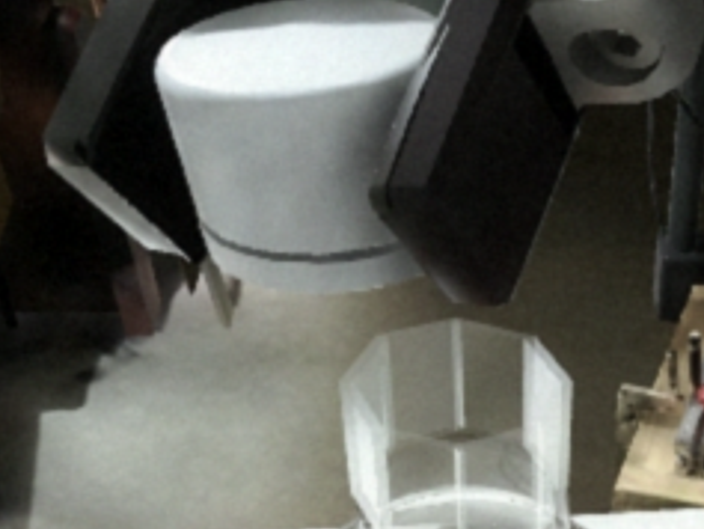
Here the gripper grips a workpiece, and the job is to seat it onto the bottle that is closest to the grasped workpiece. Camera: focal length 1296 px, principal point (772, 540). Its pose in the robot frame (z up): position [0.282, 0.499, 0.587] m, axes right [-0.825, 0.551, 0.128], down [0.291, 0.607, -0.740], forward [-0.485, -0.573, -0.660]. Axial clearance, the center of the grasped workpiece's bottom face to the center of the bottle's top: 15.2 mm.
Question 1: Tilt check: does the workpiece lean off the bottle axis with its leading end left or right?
Right
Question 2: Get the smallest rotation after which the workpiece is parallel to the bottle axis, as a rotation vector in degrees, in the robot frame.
[-5, -5, 0]
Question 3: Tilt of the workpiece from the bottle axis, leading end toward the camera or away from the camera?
Toward
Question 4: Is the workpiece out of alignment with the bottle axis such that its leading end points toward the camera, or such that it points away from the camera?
Toward
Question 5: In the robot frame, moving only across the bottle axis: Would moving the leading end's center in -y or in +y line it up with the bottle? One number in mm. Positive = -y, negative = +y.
-12
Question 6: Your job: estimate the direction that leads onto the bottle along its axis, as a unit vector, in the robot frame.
[0.00, 0.00, -1.00]
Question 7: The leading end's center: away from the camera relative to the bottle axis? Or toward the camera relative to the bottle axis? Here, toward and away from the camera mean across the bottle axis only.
Away
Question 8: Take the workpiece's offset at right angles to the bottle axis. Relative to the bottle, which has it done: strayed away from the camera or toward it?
away
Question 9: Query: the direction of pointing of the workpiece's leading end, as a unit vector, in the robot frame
[-0.08, 0.09, -0.99]
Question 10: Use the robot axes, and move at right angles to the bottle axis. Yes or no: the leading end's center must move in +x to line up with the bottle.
No
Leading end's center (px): (352, 224)
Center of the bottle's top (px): (457, 379)
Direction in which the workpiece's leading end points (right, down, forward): [-0.01, 0.76, 0.65]
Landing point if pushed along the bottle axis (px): (363, 338)
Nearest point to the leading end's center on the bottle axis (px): (453, 266)
